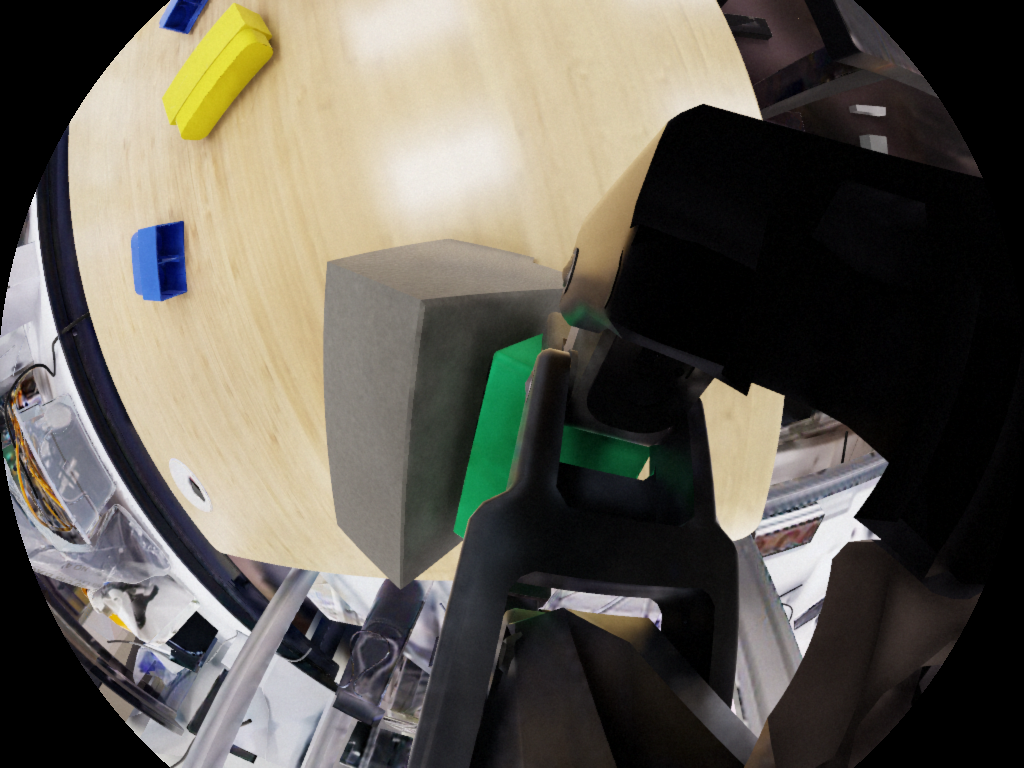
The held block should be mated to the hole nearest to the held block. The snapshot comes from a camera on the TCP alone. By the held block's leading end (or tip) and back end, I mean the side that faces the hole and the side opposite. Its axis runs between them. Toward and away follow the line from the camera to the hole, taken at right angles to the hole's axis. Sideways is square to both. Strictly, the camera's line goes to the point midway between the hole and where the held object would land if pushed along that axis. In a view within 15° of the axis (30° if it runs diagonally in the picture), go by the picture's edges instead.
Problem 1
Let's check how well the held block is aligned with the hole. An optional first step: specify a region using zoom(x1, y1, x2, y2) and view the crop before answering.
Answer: zoom(340, 160, 750, 570)
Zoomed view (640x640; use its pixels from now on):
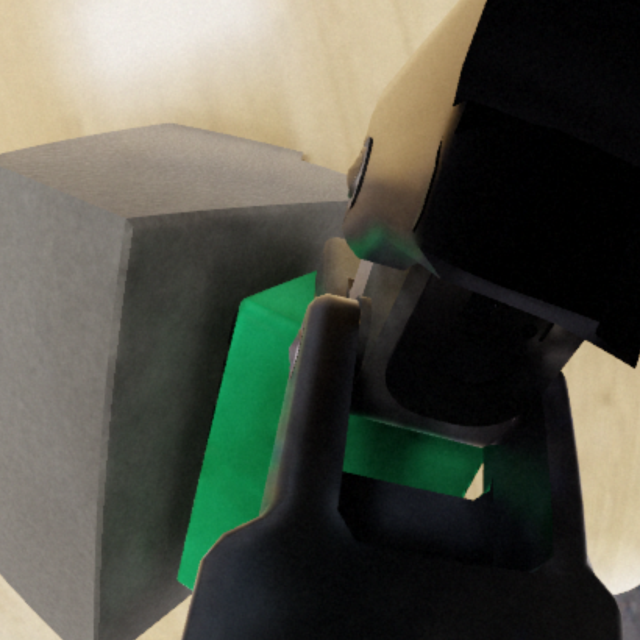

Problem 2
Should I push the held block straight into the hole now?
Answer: No. Swing the held block's back end 2 degrees toward the bottom of the picture and 4 degrees nearer to the camera, pivoting on its leading end. Shift the held block 13.7 mm further from the camera. Then guide it straight in.

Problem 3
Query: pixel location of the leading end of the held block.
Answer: [248, 432]

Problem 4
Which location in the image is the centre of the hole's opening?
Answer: [254, 437]

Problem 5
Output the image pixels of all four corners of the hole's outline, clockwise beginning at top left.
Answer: [234, 311], [335, 278], [265, 510], [178, 580]

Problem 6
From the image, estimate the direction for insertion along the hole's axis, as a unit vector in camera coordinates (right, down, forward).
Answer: [-0.80, -0.42, 0.43]

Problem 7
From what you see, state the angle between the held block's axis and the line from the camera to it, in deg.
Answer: 71 degrees

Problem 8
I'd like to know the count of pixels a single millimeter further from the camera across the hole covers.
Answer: 1.7

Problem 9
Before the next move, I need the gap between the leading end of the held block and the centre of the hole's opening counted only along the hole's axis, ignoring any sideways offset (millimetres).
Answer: 4.1 mm

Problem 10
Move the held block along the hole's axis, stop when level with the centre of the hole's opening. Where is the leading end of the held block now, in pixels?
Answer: [231, 422]
